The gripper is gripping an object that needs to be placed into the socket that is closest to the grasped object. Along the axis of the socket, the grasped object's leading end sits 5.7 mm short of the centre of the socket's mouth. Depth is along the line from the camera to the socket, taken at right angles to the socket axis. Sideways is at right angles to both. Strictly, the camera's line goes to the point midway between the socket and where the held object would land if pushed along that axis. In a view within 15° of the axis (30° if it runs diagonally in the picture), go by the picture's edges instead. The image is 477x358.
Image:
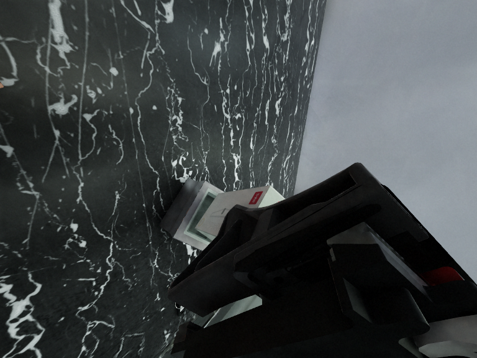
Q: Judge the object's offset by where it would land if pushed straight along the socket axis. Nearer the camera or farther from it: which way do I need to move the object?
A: Nearer the camera.
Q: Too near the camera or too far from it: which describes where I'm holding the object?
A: Too far from it.
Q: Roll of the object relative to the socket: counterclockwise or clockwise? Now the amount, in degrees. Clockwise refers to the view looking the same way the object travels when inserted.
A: clockwise, 8°
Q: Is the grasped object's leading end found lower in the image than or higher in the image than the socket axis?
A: higher
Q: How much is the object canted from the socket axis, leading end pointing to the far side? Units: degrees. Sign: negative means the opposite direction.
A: -2
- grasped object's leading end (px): (217, 217)
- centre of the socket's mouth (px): (210, 217)
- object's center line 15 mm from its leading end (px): (221, 218)
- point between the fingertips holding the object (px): (262, 220)
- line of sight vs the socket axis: 18°
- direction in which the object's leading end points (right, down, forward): [-0.47, 0.12, 0.88]
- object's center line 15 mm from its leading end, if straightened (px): (221, 218)
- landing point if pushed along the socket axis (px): (215, 217)
